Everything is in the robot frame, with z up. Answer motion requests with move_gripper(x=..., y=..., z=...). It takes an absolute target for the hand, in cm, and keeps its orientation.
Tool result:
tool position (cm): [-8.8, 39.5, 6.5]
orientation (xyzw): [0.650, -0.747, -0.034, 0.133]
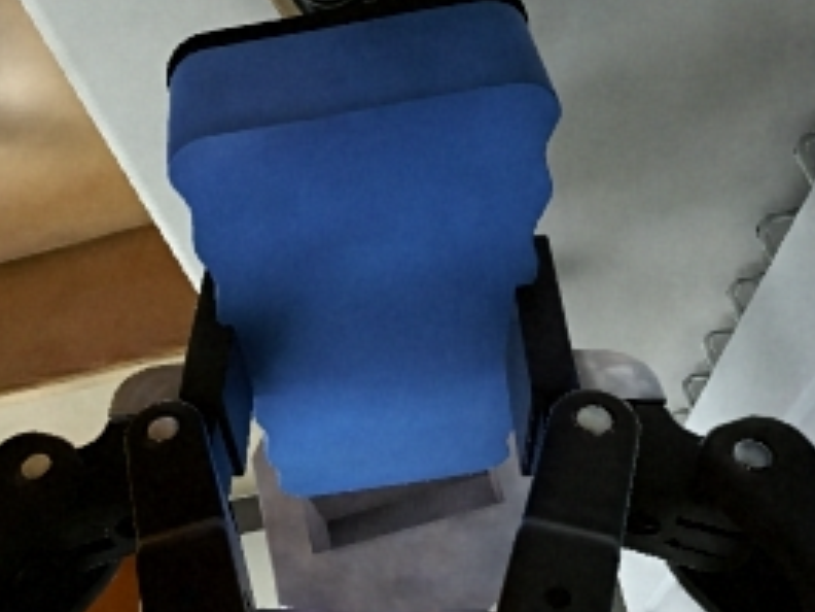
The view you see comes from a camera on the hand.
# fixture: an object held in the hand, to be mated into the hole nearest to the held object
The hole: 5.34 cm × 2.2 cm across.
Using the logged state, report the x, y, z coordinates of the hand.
[-8.8, 39.5, 6.5]
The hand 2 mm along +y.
move_gripper(x=-8.8, y=39.7, z=6.5)
